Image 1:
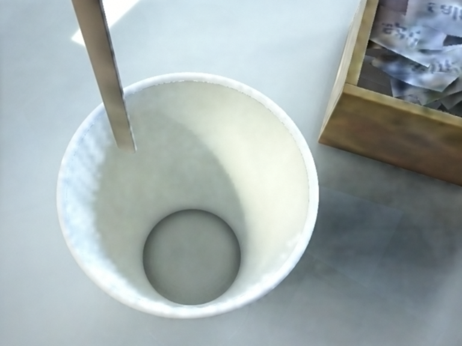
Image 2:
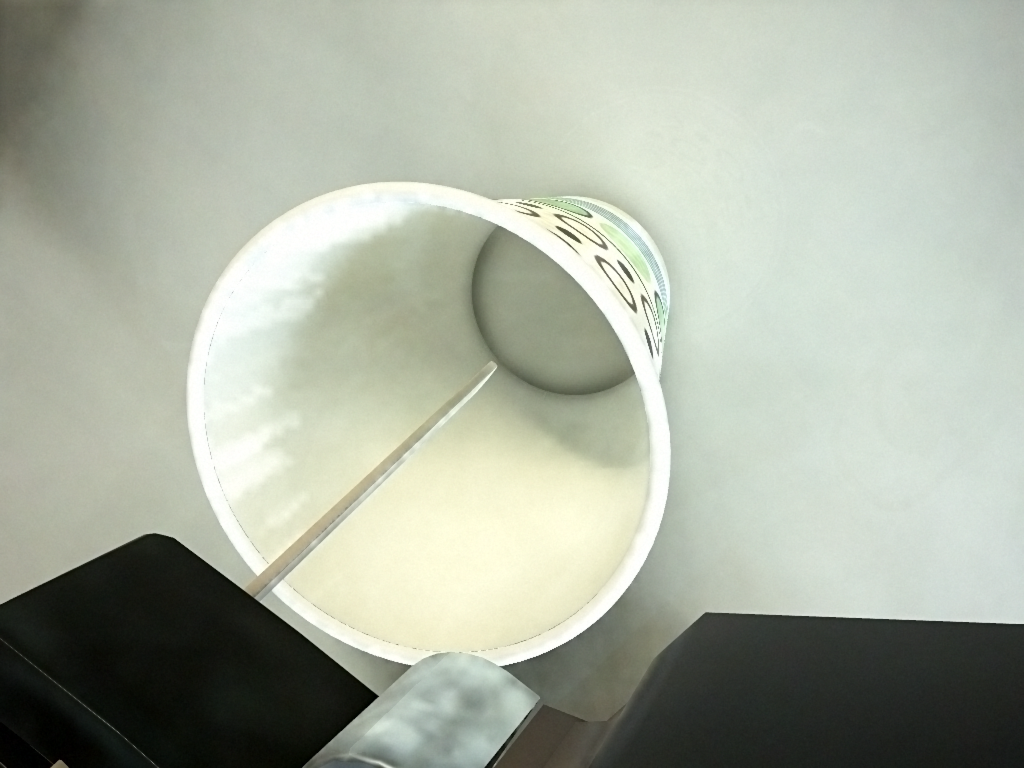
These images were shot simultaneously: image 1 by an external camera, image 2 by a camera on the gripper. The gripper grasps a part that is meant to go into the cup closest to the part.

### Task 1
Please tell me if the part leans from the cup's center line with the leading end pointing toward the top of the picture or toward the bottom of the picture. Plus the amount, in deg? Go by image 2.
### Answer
0°
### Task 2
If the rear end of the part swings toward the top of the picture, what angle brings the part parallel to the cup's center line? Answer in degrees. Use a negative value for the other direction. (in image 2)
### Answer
0
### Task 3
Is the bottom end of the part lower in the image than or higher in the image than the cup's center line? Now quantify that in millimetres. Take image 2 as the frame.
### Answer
higher, 16 mm
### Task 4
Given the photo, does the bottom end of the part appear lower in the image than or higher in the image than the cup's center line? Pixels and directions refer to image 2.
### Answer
higher
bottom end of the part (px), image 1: [127, 151]
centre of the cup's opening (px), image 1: [189, 183]
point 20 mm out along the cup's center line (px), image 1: [188, 160]
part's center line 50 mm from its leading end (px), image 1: [104, 67]
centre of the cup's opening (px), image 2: [411, 442]
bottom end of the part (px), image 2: [487, 372]
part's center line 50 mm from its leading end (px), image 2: [359, 494]
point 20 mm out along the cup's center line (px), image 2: [364, 486]
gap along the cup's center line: 6 mm
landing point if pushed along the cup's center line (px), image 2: [499, 362]
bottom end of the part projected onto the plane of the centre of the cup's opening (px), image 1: [129, 158]
